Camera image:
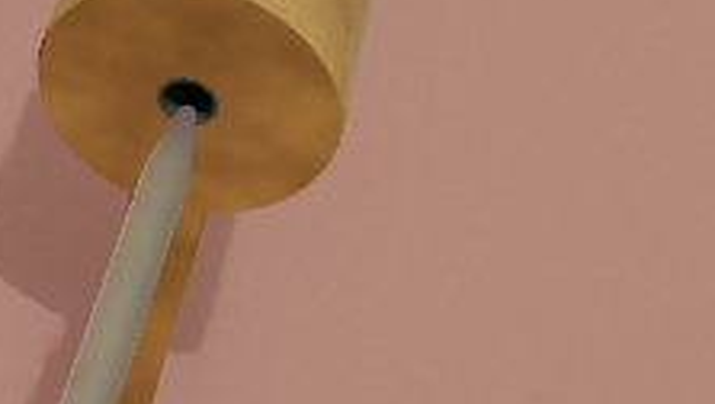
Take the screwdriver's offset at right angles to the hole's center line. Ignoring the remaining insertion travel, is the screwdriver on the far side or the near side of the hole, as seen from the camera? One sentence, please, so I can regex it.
It is on the near side.
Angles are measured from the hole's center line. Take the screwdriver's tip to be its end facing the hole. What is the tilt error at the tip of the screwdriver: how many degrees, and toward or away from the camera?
2° toward the camera
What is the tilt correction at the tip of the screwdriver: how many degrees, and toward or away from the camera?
2° away from the camera
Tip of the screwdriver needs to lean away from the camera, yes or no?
Yes
